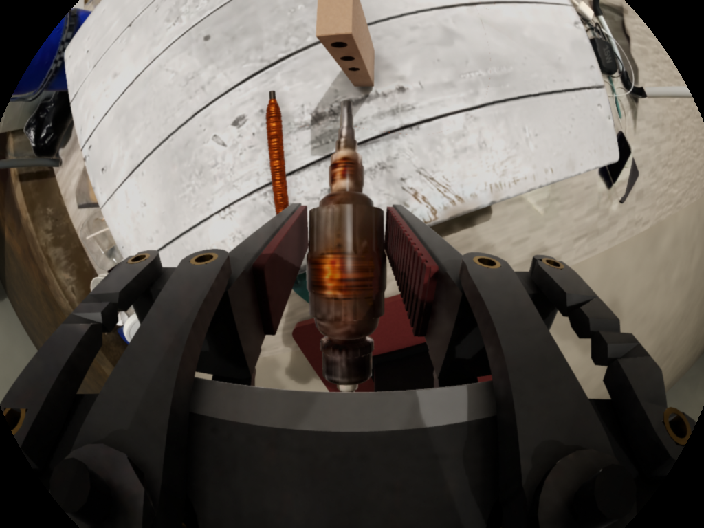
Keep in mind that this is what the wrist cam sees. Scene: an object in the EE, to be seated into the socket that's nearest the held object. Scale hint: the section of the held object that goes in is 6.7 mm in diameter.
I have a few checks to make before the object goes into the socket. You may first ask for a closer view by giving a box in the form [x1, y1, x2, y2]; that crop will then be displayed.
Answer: [290, 30, 410, 150]
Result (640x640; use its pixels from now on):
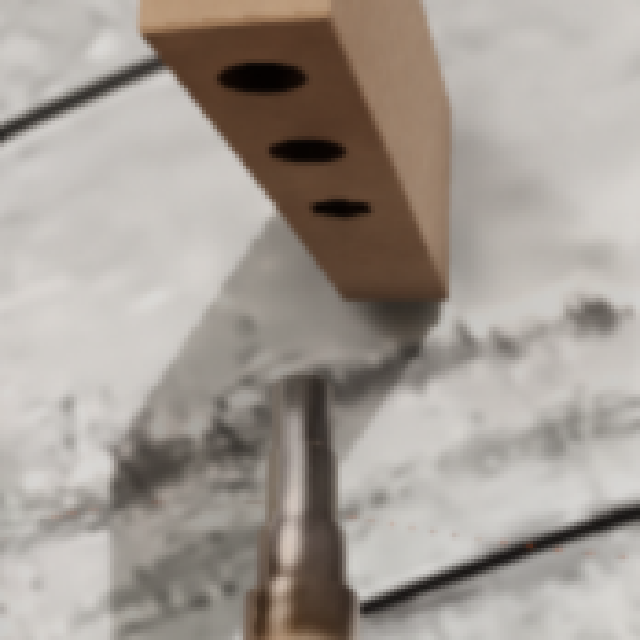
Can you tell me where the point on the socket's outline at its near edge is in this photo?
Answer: (307,138)
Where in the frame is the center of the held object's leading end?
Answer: (302,384)
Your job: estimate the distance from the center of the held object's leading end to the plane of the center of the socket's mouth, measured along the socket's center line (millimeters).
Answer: 26 mm
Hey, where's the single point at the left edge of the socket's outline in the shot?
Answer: (268,150)
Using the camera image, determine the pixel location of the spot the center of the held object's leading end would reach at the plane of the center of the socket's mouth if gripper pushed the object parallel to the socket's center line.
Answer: (307,143)
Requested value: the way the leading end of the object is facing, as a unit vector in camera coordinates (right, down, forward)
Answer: [0.00, -1.00, -0.01]
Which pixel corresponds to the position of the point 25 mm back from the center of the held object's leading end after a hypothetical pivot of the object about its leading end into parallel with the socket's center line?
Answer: (298,630)
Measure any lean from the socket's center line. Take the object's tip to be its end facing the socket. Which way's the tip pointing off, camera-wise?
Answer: Away from the camera.
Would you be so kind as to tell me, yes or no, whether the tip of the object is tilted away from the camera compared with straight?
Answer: Yes
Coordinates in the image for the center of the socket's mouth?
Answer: (307,151)
